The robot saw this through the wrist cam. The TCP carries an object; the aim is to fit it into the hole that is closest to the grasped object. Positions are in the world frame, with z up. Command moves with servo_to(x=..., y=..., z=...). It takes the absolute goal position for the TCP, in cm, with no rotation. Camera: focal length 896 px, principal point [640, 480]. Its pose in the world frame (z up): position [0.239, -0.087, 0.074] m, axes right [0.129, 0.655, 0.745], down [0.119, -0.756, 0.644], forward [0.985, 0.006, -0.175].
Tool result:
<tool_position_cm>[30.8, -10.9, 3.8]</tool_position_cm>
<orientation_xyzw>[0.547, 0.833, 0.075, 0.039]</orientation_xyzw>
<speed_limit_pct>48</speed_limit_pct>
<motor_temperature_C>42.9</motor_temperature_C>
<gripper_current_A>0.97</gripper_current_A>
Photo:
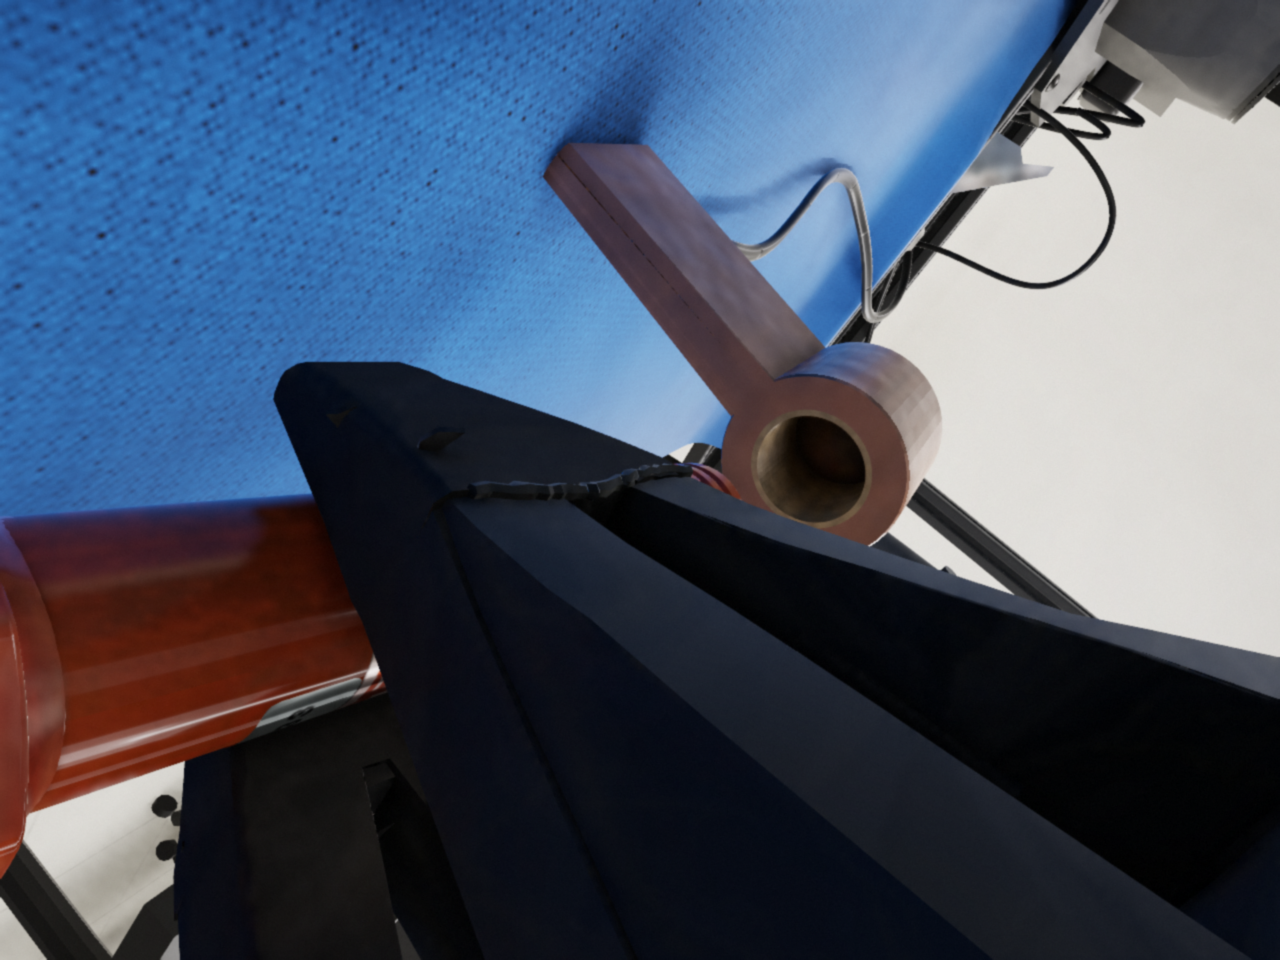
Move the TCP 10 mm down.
servo_to(x=30.8, y=-10.9, z=2.8)
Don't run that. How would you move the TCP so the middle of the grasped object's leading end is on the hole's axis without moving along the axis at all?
servo_to(x=30.7, y=-10.7, z=4.4)
